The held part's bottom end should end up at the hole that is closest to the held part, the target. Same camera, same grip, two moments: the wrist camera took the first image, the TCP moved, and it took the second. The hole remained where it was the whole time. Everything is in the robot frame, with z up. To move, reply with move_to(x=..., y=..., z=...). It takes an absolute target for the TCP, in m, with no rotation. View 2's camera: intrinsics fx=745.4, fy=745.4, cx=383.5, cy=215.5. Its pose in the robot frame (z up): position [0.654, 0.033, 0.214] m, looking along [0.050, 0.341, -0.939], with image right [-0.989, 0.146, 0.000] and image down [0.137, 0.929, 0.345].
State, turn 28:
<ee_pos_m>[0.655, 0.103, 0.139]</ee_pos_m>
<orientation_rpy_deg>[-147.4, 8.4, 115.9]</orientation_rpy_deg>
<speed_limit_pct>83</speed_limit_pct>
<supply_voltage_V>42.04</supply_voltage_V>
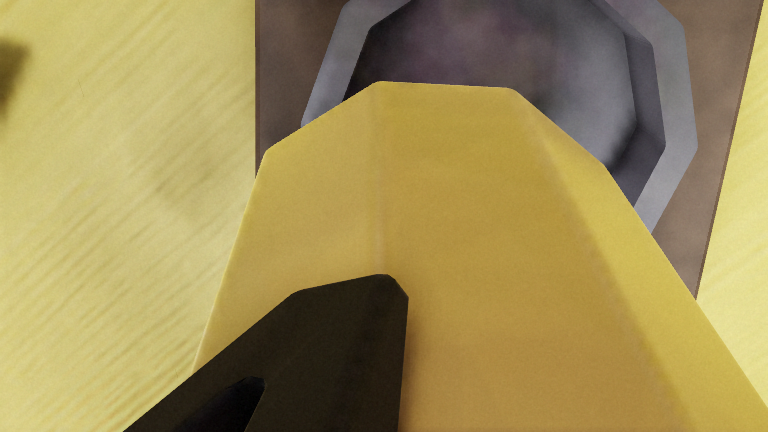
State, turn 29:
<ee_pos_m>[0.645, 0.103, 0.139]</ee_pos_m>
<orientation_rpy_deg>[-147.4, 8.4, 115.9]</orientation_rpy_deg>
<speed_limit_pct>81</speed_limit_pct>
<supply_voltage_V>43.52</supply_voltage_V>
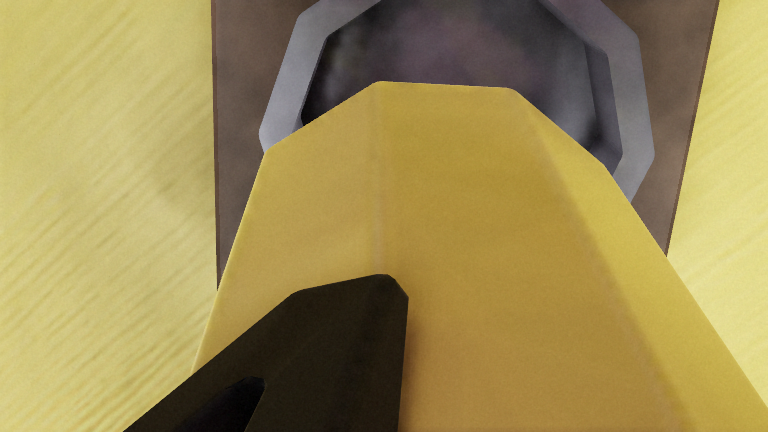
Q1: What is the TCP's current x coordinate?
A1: 0.645 m
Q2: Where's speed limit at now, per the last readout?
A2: 81%
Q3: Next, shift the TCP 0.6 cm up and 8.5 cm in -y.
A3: move_to(x=0.645, y=0.018, z=0.145)
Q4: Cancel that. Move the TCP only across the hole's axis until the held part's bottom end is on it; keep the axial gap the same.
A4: move_to(x=0.633, y=0.089, z=0.139)
